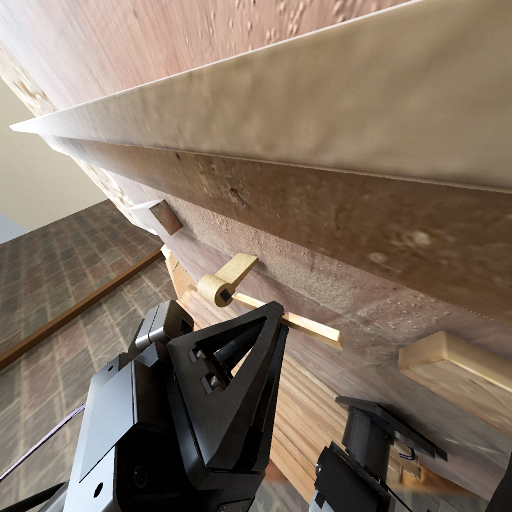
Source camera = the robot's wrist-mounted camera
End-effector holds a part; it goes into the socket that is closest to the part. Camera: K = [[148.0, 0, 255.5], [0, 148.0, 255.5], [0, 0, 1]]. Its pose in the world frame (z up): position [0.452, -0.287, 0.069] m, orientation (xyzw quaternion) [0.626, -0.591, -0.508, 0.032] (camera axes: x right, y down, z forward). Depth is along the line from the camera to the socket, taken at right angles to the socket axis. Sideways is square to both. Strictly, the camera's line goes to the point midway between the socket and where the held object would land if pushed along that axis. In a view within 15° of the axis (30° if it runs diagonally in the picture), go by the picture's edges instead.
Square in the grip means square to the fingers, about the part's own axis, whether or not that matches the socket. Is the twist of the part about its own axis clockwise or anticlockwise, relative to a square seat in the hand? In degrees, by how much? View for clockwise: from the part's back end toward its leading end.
Hard to tell from this view: somewhere between 4 degrees clockwise and 25 degrees anticlockwise. I'd look again from closer, or from another side.
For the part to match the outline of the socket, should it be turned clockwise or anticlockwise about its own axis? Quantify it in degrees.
Can't tell exactly from this view: probably between 6 degrees clockwise and 23 degrees anticlockwise. I'd look again from closer, or from another side.
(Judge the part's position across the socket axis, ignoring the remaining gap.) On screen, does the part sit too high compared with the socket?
Yes
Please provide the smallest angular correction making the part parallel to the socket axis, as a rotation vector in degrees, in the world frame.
[-4, -1, -2]
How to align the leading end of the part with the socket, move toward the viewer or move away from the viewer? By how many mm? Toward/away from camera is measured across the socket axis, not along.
1 mm toward
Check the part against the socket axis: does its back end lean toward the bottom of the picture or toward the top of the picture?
Up
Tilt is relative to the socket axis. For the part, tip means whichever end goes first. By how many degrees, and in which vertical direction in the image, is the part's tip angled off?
5° down
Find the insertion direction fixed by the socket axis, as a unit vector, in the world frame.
[-0.18, 0.98, 0.00]
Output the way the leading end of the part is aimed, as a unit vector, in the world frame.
[-0.22, 0.97, 0.08]
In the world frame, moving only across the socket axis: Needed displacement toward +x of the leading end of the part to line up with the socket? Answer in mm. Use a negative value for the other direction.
0
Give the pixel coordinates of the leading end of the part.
(235, 297)
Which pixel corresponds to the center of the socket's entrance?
(225, 295)
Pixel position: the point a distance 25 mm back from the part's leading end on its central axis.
(253, 304)
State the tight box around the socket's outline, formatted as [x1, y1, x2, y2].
[219, 288, 231, 302]
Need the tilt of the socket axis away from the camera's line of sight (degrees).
43
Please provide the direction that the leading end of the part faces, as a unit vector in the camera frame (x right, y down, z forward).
[-0.75, -0.09, 0.65]
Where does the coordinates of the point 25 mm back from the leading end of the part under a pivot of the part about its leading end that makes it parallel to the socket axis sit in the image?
(252, 306)
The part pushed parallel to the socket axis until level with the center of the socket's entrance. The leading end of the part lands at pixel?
(227, 293)
